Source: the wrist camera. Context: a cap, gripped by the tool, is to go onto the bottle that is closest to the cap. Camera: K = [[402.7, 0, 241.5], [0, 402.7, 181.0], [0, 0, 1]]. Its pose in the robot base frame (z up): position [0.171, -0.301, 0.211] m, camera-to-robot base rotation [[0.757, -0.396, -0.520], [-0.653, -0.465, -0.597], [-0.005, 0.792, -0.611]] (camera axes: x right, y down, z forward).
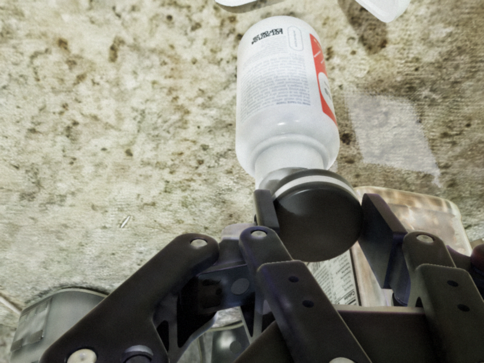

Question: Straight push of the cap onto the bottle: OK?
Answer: No. Swing the cap's tail end 3° left and 20° farther from the camera, pivoting on its leading end. Move the cap 8.0 mm left and 1.8 mm closer to the camera. Then guide it straight on.
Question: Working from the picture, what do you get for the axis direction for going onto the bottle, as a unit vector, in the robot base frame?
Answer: [0.00, 0.00, -1.00]
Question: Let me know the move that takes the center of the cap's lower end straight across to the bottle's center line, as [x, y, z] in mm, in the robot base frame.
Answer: [-5.9, 5.7, 0.0]
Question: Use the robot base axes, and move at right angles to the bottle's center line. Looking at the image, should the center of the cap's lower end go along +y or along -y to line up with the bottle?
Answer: +y
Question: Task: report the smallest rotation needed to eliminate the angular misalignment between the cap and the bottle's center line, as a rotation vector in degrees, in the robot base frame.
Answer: [15, -13, 0]
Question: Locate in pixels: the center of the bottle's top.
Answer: x=290, y=189
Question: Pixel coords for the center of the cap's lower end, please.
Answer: x=310, y=207
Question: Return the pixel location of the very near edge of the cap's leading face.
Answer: x=306, y=168
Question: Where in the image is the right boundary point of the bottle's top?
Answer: x=326, y=186
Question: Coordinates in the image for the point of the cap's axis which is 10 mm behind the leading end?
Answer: x=313, y=221
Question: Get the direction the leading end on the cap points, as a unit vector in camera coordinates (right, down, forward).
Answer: [0.01, -0.54, 0.84]
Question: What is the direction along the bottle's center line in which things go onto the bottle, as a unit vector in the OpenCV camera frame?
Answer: [0.01, -0.79, 0.61]
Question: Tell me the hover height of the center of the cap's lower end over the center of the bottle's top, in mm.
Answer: 9.3 mm
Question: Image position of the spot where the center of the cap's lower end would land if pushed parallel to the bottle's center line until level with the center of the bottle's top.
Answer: x=308, y=190
